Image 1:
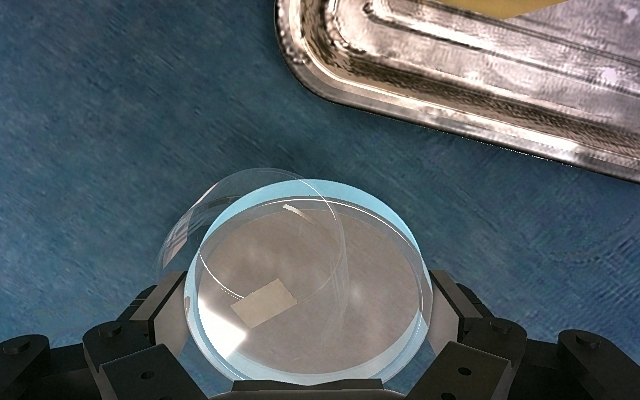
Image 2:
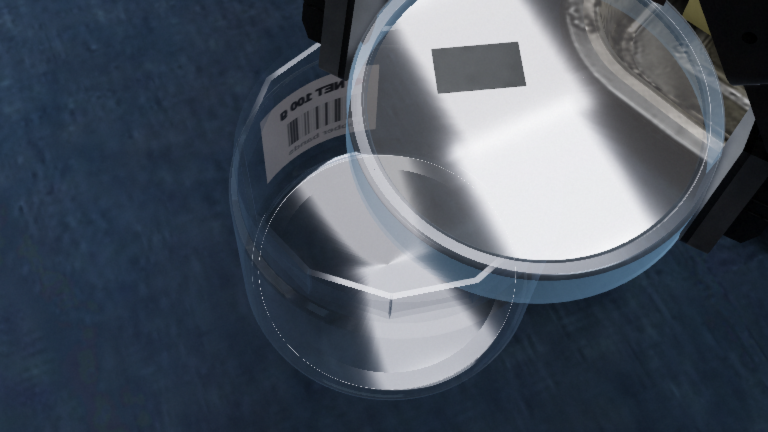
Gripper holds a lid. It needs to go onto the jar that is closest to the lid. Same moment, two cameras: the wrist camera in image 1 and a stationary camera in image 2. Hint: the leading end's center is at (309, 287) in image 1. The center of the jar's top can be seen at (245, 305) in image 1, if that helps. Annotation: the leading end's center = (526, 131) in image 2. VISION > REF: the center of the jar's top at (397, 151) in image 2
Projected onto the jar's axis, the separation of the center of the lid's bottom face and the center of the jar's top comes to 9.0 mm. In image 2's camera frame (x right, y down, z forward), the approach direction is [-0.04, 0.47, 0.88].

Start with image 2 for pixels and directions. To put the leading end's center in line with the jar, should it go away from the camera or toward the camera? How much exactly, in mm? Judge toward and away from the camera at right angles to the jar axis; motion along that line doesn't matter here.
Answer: toward, 6.3 mm
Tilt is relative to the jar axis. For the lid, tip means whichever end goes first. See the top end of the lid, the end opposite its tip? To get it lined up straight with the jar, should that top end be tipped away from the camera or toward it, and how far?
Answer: Away from the camera, 5 degrees.
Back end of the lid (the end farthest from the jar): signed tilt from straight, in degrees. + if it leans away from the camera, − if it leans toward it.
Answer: -5°
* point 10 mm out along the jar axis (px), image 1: (240, 320)
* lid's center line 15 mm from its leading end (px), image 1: (308, 313)
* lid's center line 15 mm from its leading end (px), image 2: (536, 99)
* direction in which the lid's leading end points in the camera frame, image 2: [-0.01, 0.39, 0.92]
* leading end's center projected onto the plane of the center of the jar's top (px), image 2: (520, 151)
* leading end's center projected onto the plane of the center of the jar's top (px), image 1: (310, 275)
